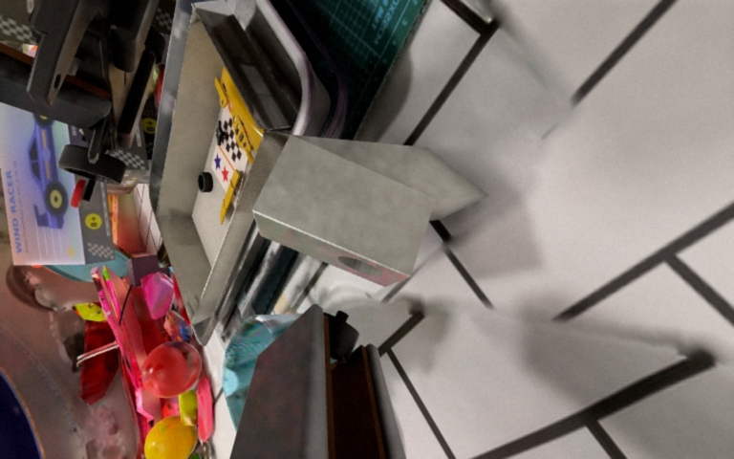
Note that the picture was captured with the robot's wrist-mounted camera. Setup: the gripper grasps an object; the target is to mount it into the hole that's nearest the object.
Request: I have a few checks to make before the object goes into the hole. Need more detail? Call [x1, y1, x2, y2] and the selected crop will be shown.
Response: [290, 190, 450, 350]
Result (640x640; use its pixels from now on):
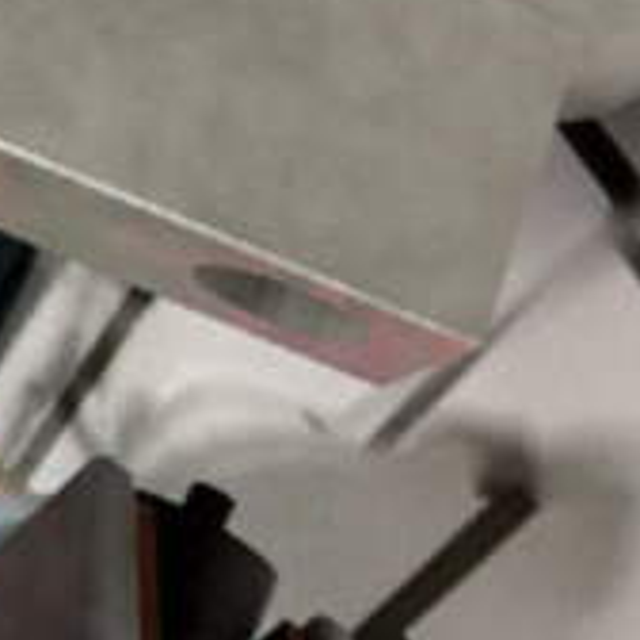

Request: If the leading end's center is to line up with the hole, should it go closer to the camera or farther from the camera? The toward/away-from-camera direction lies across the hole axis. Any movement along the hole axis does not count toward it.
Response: Farther

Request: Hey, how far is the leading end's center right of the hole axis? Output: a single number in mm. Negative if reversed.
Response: 0

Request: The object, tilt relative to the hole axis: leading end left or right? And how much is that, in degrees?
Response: 7° right

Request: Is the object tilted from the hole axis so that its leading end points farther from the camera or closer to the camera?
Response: Farther

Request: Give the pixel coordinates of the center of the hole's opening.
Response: (282, 305)

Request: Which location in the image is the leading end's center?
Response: (214, 494)

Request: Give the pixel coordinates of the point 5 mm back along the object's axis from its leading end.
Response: (186, 549)

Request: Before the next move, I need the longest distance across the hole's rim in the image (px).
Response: 192

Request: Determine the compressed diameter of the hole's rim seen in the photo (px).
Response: 42

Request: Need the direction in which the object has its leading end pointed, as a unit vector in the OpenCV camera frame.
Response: [0.43, -0.77, 0.47]

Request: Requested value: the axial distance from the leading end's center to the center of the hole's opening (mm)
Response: 18

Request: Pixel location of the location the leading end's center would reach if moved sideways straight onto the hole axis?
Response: (208, 500)

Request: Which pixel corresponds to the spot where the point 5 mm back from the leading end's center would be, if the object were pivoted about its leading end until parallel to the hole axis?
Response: (191, 553)

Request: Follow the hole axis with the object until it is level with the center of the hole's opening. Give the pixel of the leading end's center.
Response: (292, 288)
